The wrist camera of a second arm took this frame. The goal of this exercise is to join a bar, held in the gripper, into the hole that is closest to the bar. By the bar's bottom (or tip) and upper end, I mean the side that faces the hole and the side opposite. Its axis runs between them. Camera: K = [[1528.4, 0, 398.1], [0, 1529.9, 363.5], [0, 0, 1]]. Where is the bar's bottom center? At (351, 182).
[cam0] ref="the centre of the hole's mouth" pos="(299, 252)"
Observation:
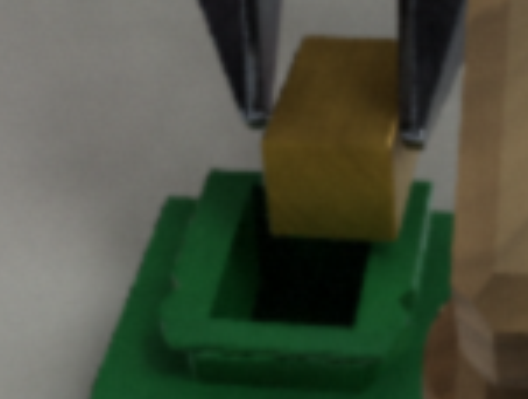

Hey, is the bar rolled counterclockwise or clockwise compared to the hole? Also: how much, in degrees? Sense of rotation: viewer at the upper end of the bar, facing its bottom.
2° clockwise
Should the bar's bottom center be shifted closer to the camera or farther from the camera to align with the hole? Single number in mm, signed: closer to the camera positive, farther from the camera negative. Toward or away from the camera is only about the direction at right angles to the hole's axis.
11.6
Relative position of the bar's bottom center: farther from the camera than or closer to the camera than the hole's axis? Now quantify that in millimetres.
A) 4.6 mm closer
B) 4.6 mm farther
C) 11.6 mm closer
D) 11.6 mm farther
D
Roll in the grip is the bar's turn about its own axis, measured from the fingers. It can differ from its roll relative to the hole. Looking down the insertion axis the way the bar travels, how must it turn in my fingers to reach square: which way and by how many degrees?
Counterclockwise, 3 degrees
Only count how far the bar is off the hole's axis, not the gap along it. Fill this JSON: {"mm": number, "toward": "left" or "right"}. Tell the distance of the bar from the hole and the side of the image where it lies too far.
{"mm": 7.0, "toward": "right"}
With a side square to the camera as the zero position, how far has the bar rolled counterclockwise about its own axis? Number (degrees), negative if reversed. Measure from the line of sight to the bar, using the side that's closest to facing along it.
-12
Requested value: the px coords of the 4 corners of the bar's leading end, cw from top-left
(310, 126), (426, 131), (397, 246), (268, 238)
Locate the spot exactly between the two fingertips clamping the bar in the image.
(340, 140)
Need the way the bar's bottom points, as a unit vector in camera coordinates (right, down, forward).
[0.04, 0.76, 0.65]
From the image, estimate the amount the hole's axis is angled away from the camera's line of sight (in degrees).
53
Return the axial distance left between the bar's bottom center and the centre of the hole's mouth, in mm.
1.9
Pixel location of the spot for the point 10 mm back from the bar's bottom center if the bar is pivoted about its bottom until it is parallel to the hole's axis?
(348, 116)
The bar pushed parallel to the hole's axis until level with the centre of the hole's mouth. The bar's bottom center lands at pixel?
(351, 194)
